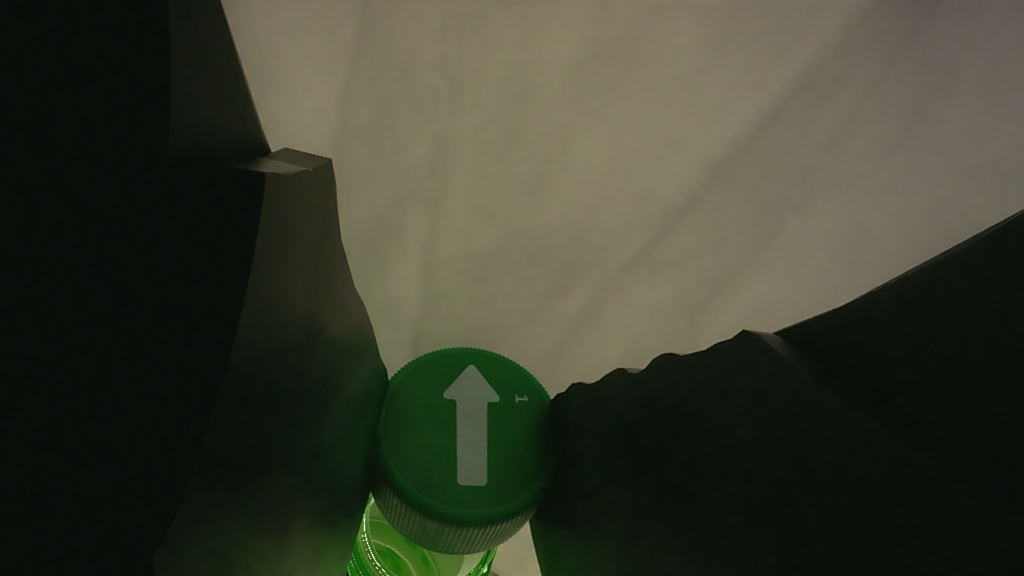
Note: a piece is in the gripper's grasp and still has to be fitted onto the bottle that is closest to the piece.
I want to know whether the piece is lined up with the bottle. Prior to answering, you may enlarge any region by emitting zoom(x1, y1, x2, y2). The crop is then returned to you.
zoom(210, 246, 540, 576)
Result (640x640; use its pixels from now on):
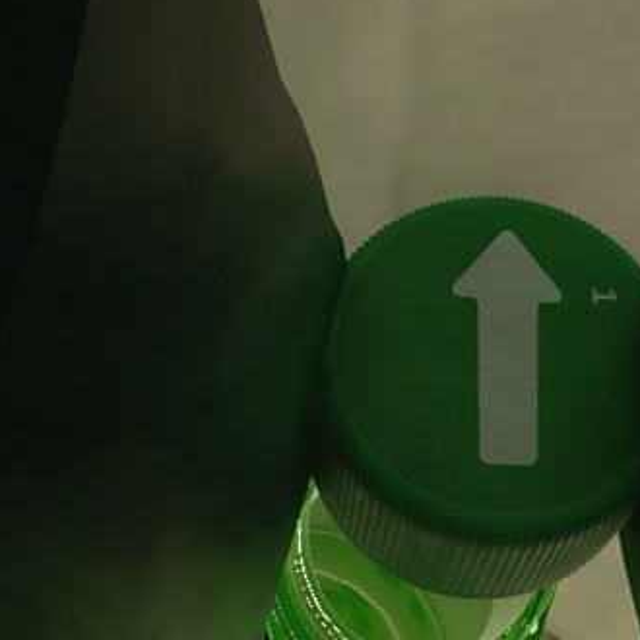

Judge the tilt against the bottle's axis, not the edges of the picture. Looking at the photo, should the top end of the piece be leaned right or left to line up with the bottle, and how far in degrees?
Right, 7°

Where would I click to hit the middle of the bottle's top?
(434, 517)

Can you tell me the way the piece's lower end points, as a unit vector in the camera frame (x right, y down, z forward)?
[-0.23, 0.69, 0.68]

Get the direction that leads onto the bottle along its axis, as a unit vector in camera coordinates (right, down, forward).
[-0.35, 0.63, 0.69]

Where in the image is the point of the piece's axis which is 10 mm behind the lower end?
(502, 355)

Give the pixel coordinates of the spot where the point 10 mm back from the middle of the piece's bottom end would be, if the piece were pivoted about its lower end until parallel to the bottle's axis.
(517, 363)

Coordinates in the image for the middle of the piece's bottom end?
(483, 411)

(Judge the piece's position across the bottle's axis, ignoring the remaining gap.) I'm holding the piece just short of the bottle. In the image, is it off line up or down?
up

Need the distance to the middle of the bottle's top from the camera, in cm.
9.1 cm

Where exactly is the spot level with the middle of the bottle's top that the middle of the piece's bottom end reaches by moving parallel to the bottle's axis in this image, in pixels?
(457, 448)

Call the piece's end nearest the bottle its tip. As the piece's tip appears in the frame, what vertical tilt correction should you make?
Tip tilted up

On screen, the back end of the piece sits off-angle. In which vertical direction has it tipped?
Up
